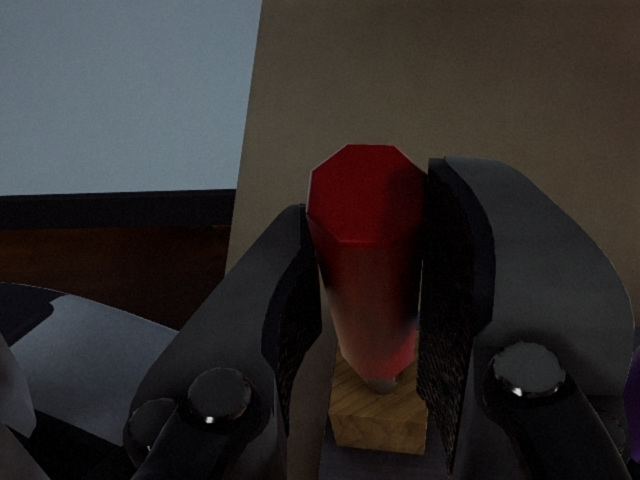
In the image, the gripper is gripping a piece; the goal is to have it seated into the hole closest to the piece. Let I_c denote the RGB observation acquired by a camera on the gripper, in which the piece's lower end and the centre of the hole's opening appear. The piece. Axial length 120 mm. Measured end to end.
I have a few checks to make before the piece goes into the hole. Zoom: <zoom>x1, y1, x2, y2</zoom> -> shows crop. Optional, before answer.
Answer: <zoom>310, 310, 440, 440</zoom>
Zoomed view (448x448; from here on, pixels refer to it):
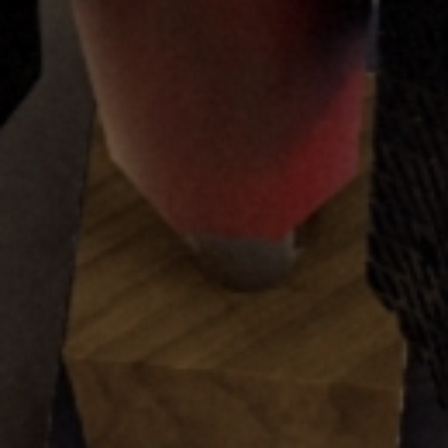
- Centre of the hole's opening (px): [245, 212]
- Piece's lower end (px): [246, 248]
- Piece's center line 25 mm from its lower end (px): [240, 174]
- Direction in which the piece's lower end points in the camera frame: [0.10, 0.43, 0.90]
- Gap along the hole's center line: 1.1 mm
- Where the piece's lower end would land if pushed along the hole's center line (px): [246, 252]
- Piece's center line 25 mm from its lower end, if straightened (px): [238, 134]
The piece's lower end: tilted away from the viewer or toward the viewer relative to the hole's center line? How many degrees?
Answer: 8° away
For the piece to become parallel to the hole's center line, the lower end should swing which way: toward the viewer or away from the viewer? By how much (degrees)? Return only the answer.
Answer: 8° toward
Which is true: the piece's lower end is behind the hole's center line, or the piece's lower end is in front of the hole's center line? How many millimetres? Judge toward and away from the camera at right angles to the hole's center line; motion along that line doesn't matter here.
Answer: 3.8 mm in front
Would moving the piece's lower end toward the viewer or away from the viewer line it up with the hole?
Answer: Away
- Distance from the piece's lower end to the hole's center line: 3.8 mm
